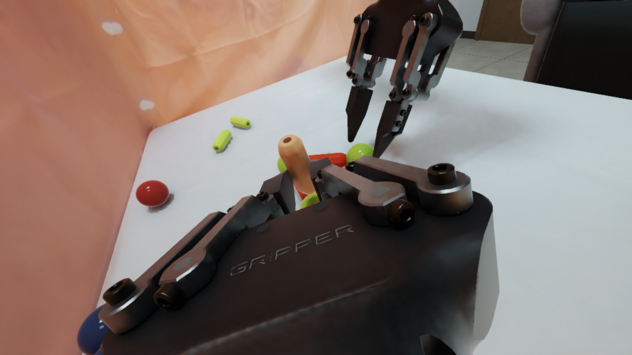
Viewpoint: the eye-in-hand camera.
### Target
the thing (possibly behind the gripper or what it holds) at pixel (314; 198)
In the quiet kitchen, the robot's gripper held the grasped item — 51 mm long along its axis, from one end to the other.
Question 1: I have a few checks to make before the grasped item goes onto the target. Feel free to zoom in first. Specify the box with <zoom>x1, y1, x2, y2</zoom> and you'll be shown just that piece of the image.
<zoom>220, 110, 360, 250</zoom>
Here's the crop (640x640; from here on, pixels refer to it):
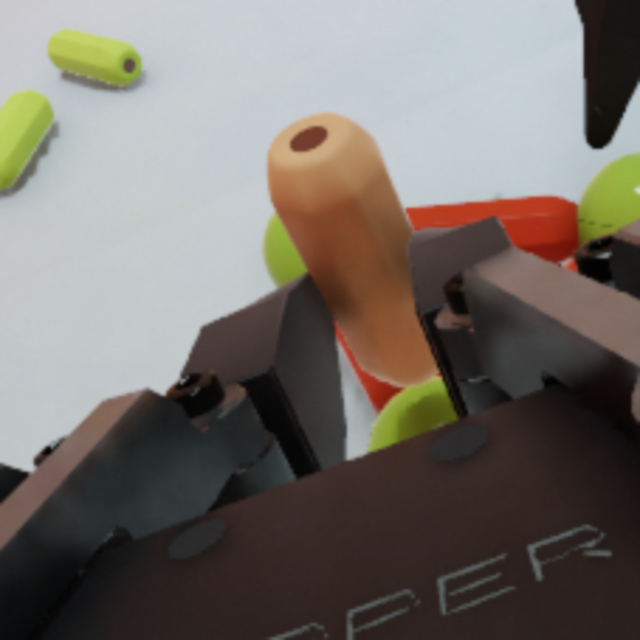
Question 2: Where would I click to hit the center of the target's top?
[432, 404]
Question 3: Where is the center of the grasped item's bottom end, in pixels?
[415, 360]
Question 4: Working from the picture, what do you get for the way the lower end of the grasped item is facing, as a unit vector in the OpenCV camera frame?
[0.29, 0.67, 0.68]
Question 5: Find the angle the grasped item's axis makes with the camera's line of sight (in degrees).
45°
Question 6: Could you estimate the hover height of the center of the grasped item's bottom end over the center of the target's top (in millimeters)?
15.3 mm
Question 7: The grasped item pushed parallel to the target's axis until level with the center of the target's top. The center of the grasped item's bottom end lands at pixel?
[432, 415]
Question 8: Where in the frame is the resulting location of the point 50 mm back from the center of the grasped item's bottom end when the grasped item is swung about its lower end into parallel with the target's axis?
[339, 126]
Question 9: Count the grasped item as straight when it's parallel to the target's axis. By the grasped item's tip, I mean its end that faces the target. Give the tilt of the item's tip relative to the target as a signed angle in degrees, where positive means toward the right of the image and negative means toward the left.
+5°
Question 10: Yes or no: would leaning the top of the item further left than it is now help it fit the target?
no
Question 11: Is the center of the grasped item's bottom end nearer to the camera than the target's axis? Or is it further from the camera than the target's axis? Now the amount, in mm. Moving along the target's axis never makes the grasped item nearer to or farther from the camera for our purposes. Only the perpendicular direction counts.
Nearer, 2.7 mm
